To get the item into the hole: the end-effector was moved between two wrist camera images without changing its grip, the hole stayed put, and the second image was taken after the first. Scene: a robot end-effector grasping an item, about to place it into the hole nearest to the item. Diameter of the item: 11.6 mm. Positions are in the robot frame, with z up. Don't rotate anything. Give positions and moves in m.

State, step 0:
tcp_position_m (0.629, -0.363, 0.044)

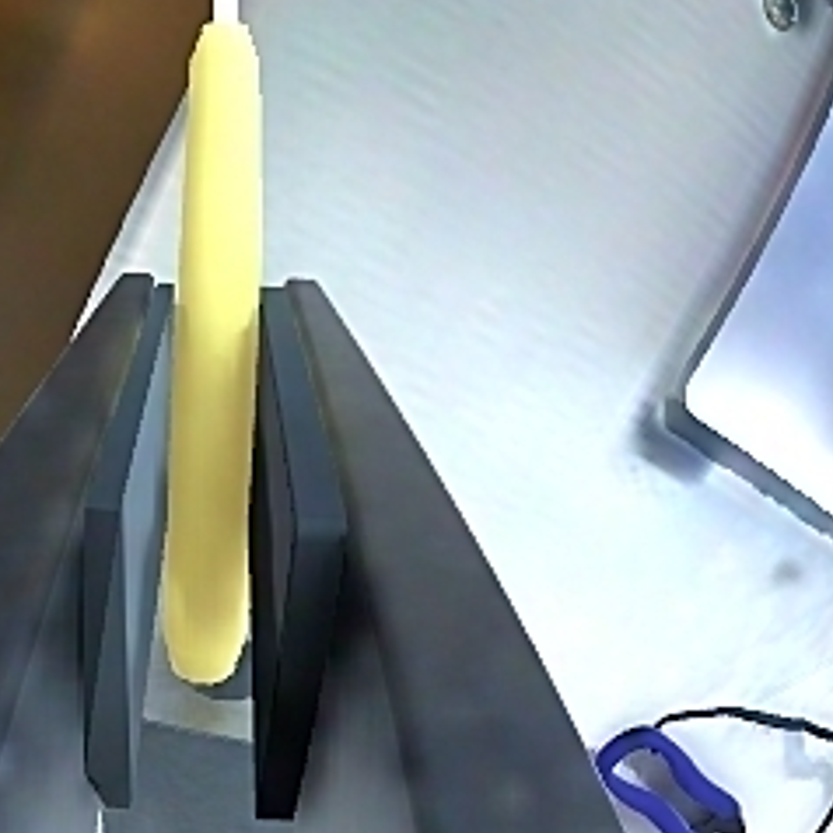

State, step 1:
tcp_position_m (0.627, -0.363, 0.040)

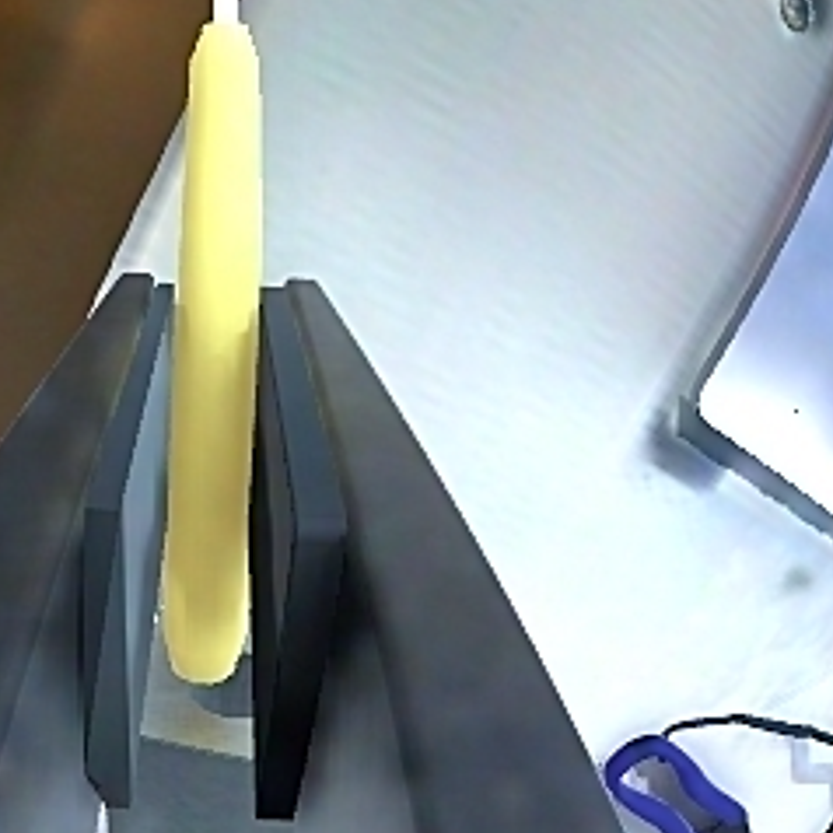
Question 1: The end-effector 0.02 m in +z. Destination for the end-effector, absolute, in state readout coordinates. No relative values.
(0.627, -0.363, 0.060)
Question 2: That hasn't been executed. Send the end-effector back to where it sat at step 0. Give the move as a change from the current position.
(0.002, 0.000, 0.004)
